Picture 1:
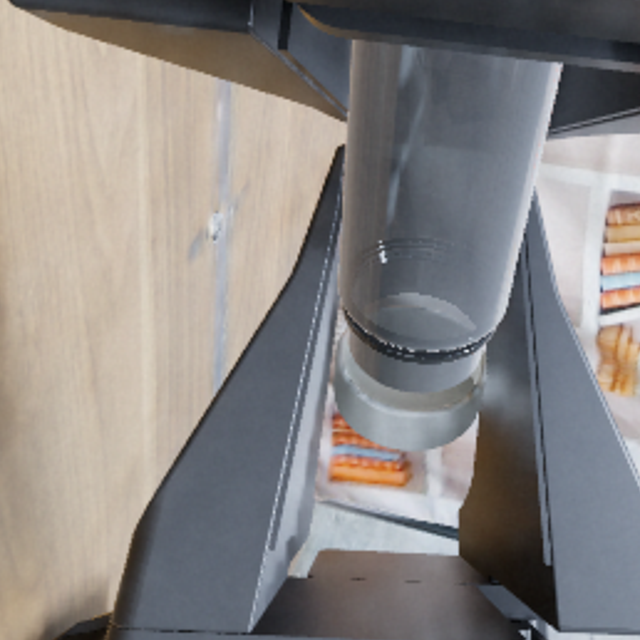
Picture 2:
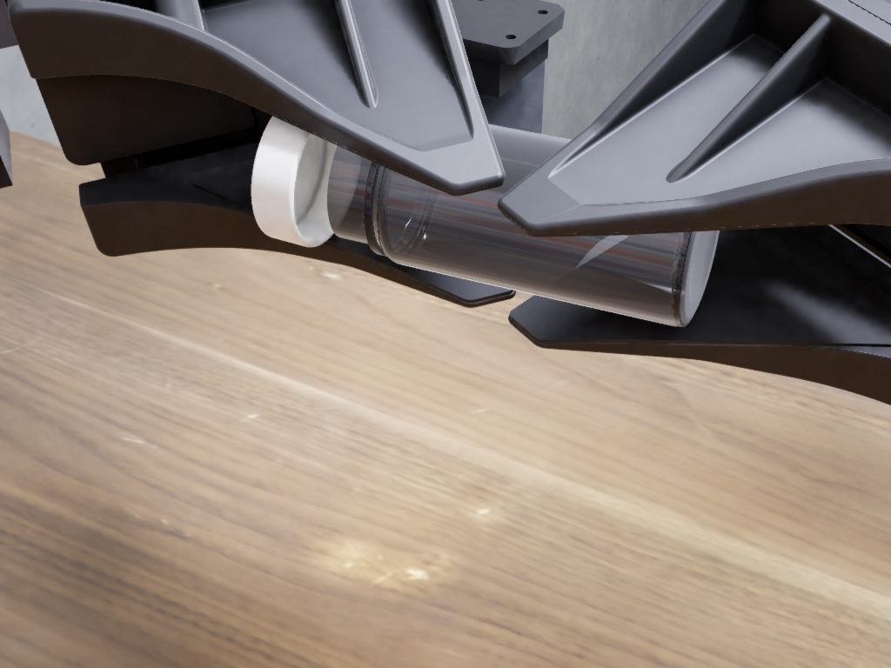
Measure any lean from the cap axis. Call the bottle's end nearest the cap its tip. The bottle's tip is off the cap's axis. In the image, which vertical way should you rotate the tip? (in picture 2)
Up
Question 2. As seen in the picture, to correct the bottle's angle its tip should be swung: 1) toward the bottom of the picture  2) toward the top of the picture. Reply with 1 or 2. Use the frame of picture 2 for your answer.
2
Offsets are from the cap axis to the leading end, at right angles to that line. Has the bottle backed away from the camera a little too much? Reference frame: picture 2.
Yes
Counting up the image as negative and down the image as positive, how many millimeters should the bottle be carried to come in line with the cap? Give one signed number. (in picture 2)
+1 mm
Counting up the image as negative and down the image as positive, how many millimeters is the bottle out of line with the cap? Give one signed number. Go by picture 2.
-1 mm
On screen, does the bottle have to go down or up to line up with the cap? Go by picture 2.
Down
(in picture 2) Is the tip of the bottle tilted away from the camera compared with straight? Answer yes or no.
no
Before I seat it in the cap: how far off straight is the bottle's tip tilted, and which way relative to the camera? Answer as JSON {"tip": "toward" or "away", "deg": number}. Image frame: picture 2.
{"tip": "toward", "deg": 2}
